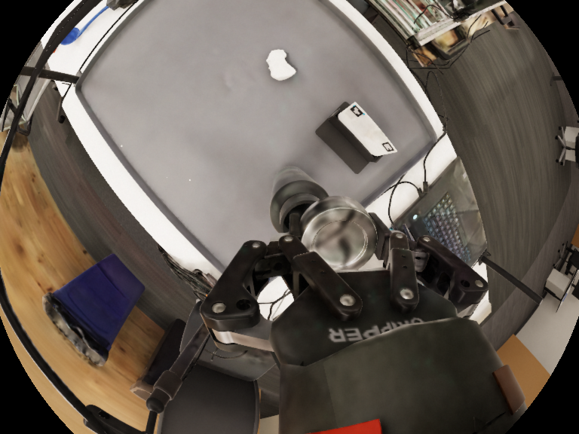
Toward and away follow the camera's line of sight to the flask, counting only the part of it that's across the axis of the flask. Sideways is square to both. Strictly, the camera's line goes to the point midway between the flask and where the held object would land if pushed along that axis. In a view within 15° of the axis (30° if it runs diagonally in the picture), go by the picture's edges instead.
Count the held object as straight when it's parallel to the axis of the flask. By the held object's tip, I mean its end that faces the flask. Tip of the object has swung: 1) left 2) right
2

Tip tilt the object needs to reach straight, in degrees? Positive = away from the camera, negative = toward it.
+5°

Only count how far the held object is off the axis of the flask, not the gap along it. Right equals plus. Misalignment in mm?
19 mm

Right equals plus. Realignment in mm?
-19 mm

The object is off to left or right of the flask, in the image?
Right
